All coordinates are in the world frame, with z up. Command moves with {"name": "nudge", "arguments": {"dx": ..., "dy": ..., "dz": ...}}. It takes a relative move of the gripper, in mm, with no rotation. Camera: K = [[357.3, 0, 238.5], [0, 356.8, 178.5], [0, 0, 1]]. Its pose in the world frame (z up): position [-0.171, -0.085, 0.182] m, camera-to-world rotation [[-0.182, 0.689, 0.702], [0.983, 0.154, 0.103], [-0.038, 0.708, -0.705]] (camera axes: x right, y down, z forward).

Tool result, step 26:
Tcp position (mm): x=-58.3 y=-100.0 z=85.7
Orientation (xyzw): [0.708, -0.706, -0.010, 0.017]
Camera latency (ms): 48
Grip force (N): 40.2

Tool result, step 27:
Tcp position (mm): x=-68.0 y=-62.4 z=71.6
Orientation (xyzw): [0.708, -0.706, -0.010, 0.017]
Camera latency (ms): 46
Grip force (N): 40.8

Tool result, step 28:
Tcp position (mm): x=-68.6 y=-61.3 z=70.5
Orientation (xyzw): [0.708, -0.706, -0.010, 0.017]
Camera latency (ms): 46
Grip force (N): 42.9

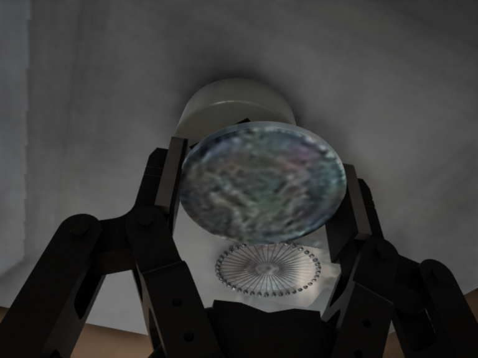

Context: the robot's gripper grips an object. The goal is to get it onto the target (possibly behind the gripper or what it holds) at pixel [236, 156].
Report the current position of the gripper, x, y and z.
x=-68.6 y=-61.3 z=70.5
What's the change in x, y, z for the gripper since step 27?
x=-0.6 y=1.1 z=-1.1
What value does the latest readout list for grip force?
42.9 N
